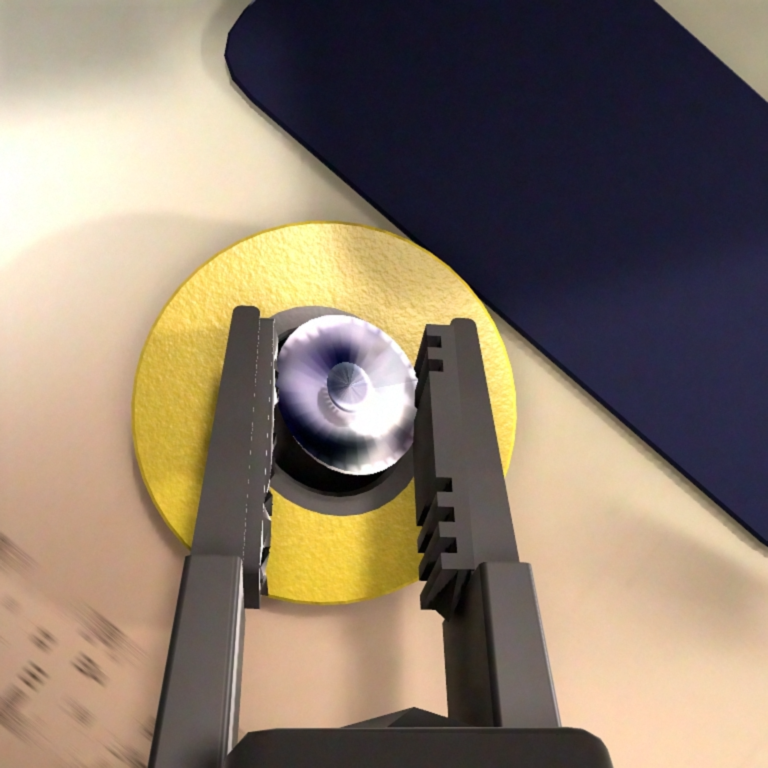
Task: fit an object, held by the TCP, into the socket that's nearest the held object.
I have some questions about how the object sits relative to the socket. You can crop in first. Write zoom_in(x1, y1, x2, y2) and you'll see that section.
zoom_in(170, 200, 510, 540)
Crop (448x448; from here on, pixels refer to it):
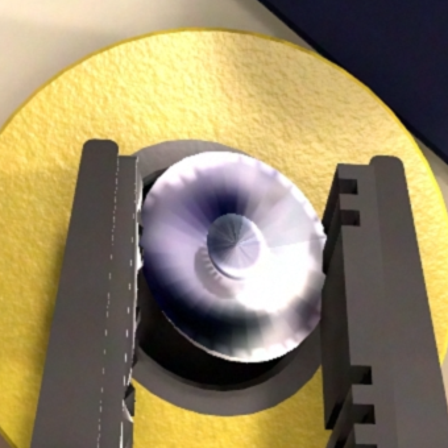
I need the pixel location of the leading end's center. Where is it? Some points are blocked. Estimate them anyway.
(234, 264)
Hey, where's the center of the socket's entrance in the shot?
(208, 277)
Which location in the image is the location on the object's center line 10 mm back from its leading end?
(240, 259)
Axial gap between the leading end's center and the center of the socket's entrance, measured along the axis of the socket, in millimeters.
Unclear from nearly end-on: roughly 0 to 9 mm. A look from the side would settle it.
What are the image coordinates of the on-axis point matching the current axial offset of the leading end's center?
(211, 275)
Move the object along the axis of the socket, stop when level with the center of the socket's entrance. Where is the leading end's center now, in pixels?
(231, 266)
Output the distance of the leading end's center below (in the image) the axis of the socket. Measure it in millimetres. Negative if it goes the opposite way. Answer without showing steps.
-1.4
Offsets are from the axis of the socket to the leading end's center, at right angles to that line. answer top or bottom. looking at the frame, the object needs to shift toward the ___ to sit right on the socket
bottom
